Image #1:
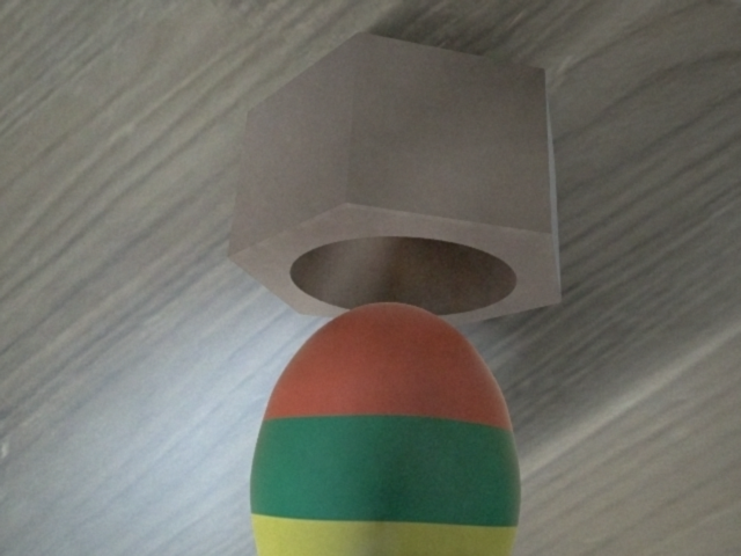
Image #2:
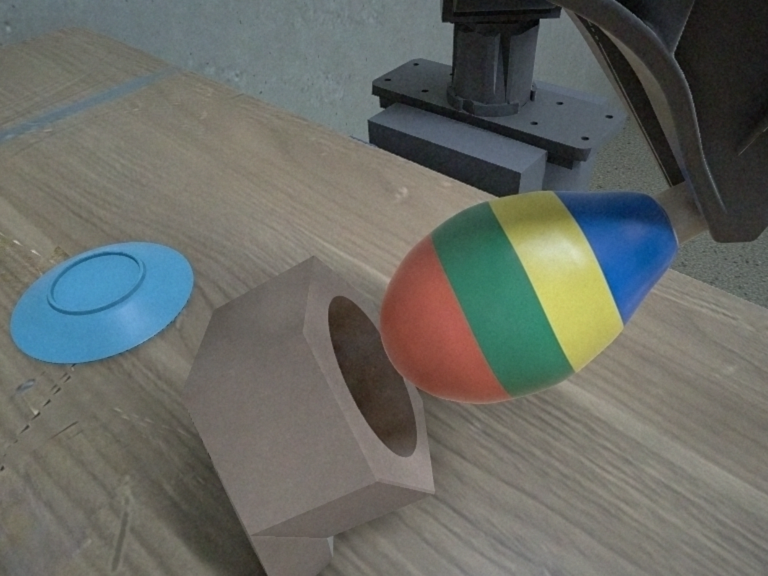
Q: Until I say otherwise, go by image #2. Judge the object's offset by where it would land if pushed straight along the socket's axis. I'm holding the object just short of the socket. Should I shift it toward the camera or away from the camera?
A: I should shift it away from the camera.
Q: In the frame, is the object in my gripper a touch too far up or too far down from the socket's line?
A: up
